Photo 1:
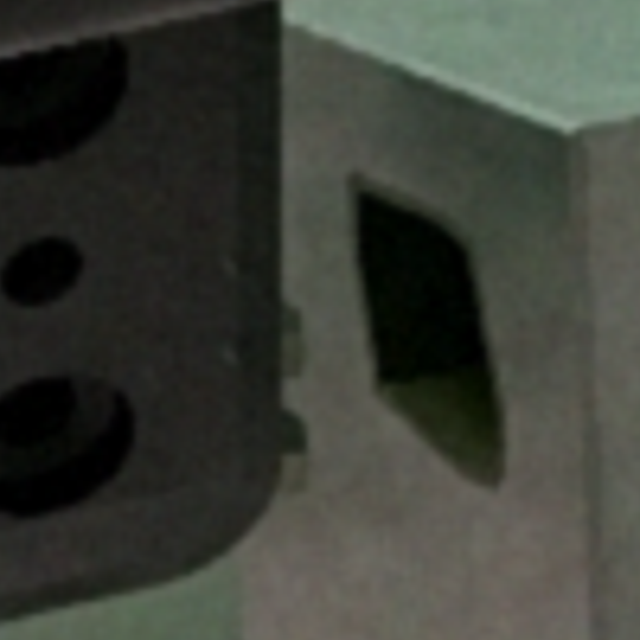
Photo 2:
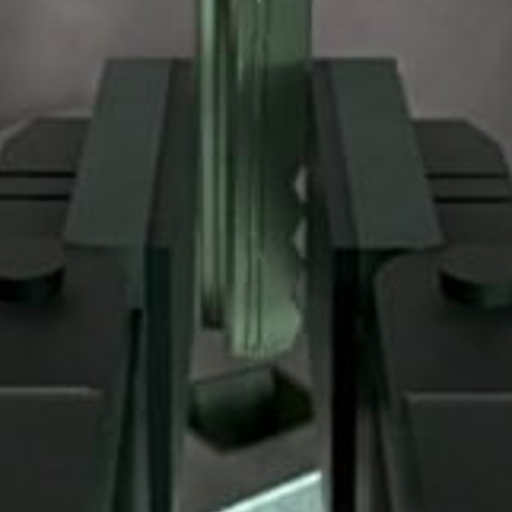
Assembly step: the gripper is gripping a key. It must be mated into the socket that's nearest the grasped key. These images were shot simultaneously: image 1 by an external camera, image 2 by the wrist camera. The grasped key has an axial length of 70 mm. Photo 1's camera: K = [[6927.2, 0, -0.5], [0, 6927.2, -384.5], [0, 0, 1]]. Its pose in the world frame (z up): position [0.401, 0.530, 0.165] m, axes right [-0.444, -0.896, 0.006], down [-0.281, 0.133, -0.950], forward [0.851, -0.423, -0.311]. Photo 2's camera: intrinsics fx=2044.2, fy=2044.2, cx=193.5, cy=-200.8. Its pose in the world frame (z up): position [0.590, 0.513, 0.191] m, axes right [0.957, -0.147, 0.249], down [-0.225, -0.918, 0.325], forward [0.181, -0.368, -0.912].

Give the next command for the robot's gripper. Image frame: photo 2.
Tilt the key's rear end 8.5° left, pivoting on its leading end. Move the key 2 mm toward the camera. Then guide it straight in.
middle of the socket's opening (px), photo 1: (426, 331)
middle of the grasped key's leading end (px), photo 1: (305, 388)
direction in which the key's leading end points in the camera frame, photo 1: [0.95, -0.04, 0.31]
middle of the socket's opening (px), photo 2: (243, 406)
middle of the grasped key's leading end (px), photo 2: (244, 341)
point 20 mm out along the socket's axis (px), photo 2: (207, 197)
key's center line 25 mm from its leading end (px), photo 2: (248, 73)
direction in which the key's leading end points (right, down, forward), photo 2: [0.00, 0.92, 0.38]
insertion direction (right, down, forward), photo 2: [0.15, 0.92, 0.37]
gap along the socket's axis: 5 mm
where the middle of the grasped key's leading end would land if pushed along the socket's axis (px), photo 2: (252, 386)
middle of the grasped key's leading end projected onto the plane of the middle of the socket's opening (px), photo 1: (408, 367)
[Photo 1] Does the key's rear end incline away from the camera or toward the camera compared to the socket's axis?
away
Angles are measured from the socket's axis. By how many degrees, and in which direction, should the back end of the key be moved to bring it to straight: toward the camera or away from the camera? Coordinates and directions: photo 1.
5.9°, toward the camera
